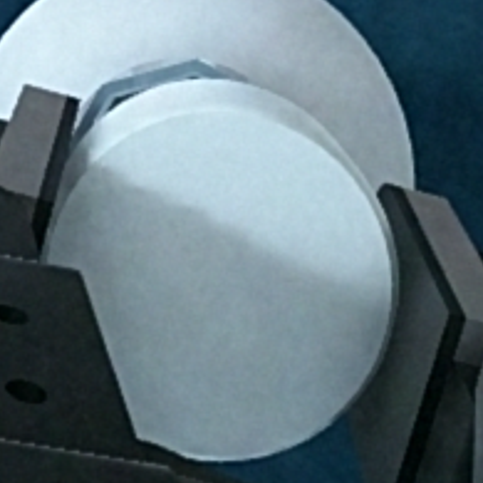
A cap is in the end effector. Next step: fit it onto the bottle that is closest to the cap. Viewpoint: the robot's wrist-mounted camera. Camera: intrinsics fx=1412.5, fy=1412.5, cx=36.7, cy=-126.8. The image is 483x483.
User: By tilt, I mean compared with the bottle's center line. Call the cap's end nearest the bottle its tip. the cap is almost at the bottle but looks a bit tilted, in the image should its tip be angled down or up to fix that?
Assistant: its tip should be angled down.

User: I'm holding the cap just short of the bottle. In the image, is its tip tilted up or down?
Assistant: Up

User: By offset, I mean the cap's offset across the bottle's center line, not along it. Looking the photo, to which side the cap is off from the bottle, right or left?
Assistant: Right

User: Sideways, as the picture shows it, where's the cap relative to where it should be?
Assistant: Too far right

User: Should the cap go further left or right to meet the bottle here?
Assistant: left

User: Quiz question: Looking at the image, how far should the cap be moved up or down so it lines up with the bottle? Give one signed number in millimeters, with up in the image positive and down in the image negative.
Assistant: +5.3 mm
